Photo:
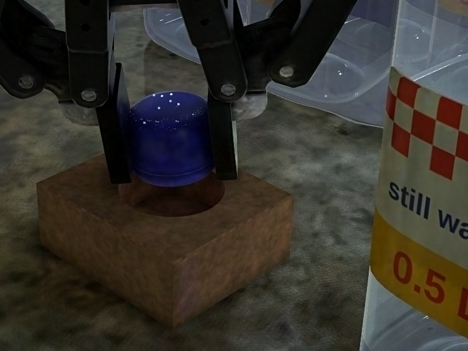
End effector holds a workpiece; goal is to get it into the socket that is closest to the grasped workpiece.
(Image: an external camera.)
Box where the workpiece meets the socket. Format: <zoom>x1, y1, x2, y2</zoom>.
<zoom>80, 50, 260, 230</zoom>
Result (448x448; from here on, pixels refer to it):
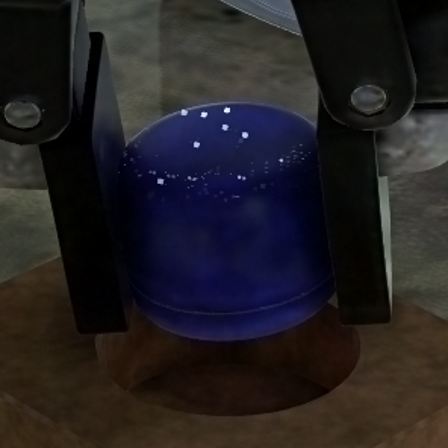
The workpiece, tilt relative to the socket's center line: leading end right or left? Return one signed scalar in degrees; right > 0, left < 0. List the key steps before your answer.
Leading end at (237, 289)
20 mm back along its center line: (224, 162)
If it were straight, that would be at (238, 161)
The difference has a component of 14.1 px left
At about 7.41 px/mm, that's 14.1 / 7.41 = 1.9 mm
Its upper end leans asin(1.9 / 20) = 5° that way, so its leading end points right
So: +5
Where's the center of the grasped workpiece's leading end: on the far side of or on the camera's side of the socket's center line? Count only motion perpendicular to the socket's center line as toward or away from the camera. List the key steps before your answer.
Leading end at (237, 289), socket at (227, 343)
Gap along the axis ≈ 4.8 mm
Pushed straight in, it lands at (237, 319)
Its miss has a component of 24.7 px away from the camera
Scale that way ≈ 3.72 px/mm
Offset = 24.7 / 3.72 = 6.6 mm
So: Far side
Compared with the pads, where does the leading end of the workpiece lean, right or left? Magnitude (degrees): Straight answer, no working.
0 degrees
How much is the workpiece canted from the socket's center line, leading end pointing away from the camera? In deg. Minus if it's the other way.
+1
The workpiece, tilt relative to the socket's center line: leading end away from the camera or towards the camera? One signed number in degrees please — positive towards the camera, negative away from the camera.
-1
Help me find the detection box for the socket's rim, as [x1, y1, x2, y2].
[94, 278, 360, 416]
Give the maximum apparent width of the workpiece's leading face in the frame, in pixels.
207 px
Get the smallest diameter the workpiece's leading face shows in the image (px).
105 px
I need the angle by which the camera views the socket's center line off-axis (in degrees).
59 degrees
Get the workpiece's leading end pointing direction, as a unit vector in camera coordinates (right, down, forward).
[0.06, 0.85, 0.52]
